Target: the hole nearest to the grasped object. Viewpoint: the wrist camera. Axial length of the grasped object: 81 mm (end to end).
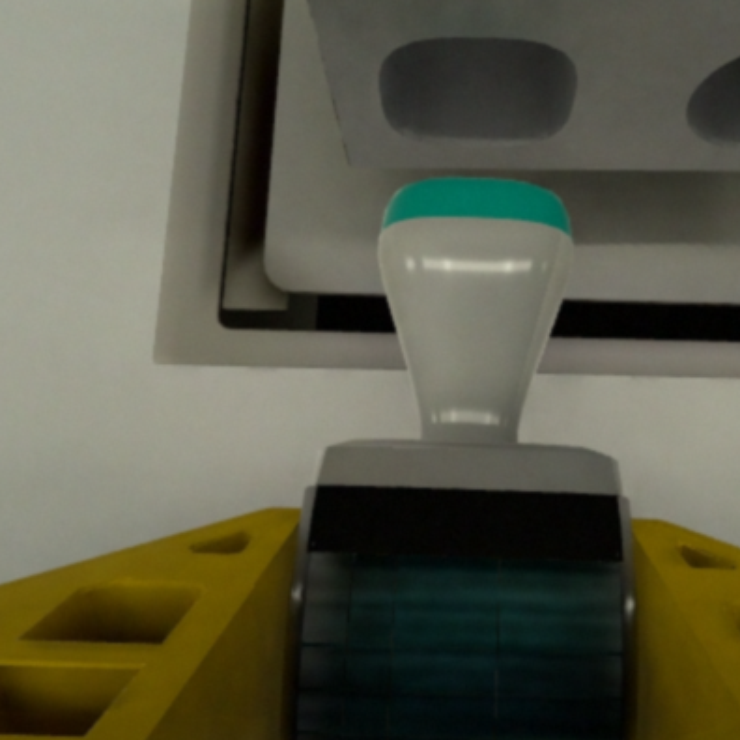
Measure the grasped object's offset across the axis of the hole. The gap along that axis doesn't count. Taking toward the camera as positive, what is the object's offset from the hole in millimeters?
-1.9 mm
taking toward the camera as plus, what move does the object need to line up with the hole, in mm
+1.9 mm
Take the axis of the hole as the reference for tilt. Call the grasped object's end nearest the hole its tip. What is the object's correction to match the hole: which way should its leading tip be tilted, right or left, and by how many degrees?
Left, 2 degrees
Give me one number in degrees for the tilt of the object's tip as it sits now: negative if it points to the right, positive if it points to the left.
-2°
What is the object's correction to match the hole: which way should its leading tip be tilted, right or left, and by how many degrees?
Left, 2 degrees
